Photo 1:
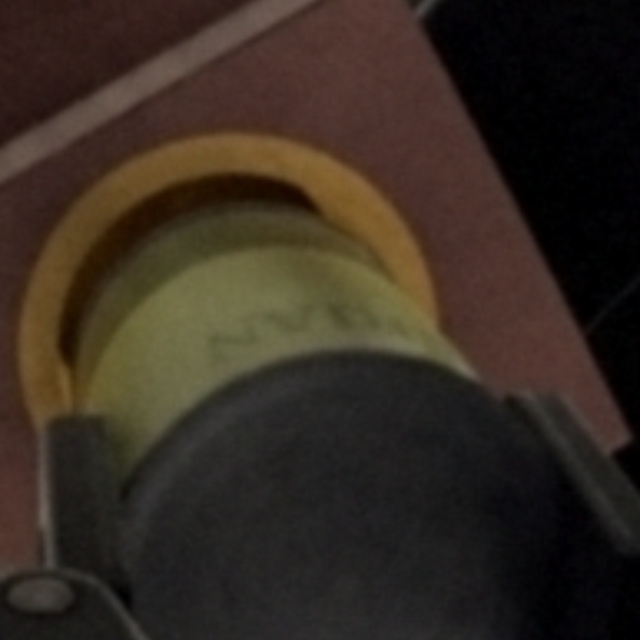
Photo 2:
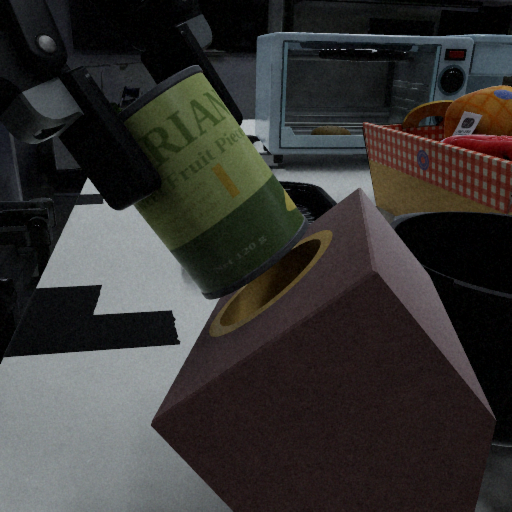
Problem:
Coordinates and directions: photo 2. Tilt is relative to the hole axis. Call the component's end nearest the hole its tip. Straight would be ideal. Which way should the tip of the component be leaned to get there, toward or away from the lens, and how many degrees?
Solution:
Toward the lens, 4.0°
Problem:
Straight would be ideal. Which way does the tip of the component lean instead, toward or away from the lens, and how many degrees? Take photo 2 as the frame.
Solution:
Away from the lens, 4.0°
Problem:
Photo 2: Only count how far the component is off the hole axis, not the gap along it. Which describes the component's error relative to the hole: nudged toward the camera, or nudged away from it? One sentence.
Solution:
It's nudged toward the camera.
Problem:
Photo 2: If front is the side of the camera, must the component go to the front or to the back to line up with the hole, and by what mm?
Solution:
To the back, 0.9 mm.
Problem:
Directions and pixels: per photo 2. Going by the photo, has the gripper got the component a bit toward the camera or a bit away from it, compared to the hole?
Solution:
A bit toward the camera, 0.9 mm.
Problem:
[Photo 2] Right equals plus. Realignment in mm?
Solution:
-1.6 mm
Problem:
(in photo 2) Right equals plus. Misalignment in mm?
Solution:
1.6 mm
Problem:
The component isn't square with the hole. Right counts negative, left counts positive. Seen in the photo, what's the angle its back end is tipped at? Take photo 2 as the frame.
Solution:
-3.5°
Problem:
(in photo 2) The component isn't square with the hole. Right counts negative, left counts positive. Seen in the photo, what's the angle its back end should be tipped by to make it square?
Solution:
3.5°
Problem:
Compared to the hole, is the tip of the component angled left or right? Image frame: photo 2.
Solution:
Left.
